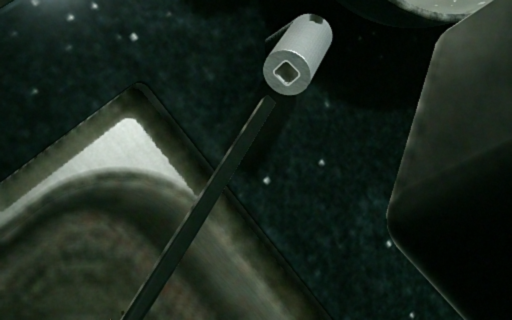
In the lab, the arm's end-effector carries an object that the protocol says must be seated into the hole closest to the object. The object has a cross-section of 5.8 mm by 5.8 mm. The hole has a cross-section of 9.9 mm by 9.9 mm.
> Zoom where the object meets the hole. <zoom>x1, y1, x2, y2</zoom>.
<zoom>230, 20, 350, 140</zoom>
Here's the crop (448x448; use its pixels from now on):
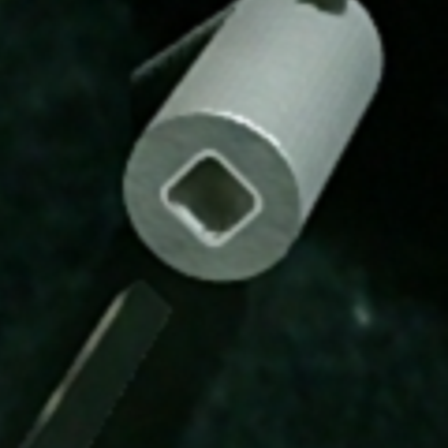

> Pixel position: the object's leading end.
[144, 303]

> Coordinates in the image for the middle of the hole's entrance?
[211, 198]

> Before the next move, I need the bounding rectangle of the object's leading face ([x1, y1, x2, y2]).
[112, 273, 176, 333]

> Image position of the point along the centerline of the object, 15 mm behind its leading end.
[107, 362]

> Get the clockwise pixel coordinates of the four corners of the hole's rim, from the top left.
[161, 194], [209, 151], [261, 202], [212, 245]

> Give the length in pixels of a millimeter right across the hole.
7.2

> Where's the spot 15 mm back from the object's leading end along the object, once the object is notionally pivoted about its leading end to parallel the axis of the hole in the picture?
[106, 363]

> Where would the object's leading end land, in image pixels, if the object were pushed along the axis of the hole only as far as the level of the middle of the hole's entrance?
[224, 178]

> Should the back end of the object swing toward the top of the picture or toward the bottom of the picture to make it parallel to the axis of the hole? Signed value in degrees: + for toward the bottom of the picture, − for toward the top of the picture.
1

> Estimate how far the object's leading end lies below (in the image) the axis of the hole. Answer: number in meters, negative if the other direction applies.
-0.0033

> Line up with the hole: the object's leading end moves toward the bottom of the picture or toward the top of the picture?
Down

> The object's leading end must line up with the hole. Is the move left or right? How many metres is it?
0.0017 m left
